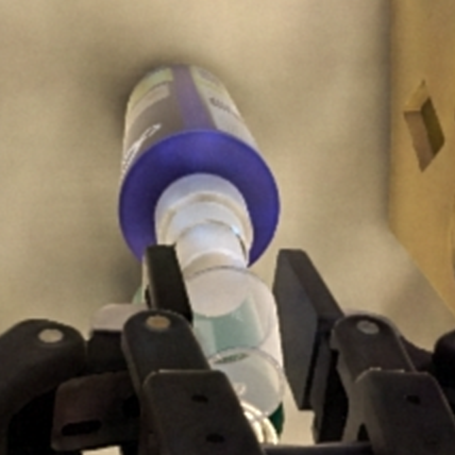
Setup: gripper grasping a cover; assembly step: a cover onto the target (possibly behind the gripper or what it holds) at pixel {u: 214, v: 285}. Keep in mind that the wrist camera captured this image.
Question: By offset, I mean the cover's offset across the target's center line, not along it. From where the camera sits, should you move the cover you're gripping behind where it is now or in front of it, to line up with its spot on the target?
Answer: In front
